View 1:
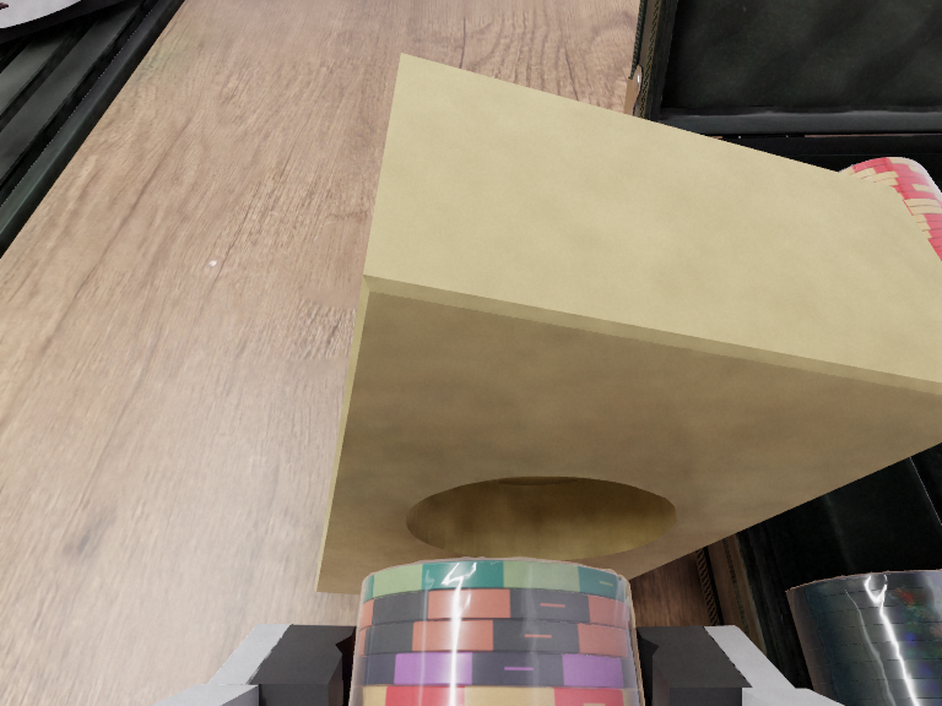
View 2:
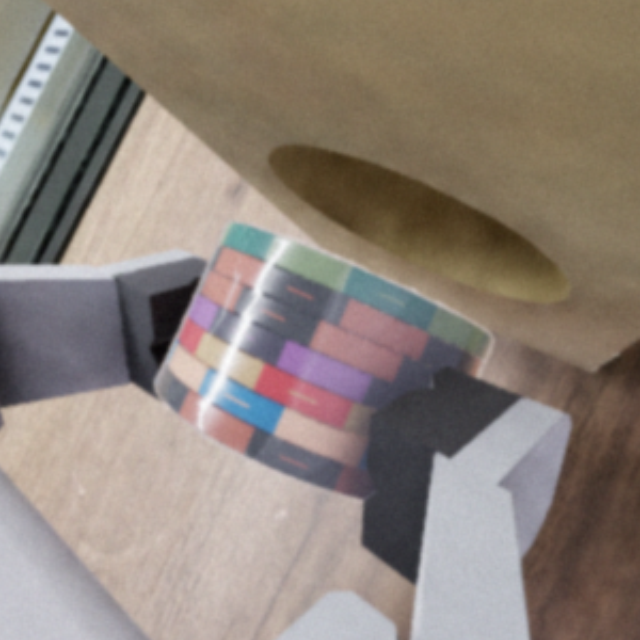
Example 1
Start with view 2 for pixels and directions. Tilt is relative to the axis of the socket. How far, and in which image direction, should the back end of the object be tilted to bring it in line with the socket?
1.5° to the left
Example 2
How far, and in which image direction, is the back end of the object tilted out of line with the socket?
1.5° to the right
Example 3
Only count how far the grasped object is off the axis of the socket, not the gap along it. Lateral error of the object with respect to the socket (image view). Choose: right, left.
Left
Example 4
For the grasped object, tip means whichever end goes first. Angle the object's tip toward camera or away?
away
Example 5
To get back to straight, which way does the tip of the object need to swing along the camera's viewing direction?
Away from the camera
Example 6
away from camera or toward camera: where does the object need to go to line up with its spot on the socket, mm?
toward camera, 6.8 mm
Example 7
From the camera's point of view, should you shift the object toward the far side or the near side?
The near side
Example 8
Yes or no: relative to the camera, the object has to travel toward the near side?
Yes
